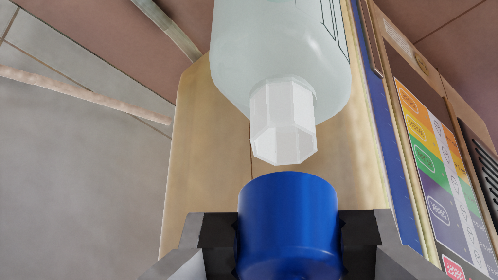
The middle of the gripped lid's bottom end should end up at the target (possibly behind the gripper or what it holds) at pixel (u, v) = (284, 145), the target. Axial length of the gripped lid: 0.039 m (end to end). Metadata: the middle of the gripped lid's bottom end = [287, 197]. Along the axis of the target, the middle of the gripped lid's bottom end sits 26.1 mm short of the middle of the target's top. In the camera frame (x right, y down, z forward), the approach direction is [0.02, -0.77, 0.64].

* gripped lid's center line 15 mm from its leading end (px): [288, 244]
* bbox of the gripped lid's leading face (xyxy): [238, 169, 336, 221]
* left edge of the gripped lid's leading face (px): [238, 199]
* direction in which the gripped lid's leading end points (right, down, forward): [0.02, -0.79, 0.62]
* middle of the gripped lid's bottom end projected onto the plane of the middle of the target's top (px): [284, 130]
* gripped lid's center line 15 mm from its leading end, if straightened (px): [288, 243]
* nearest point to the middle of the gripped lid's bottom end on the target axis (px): [286, 211]
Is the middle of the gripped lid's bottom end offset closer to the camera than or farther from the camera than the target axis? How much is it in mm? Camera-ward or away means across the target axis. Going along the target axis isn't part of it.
7.7 mm closer
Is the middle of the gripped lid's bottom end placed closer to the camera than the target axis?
yes
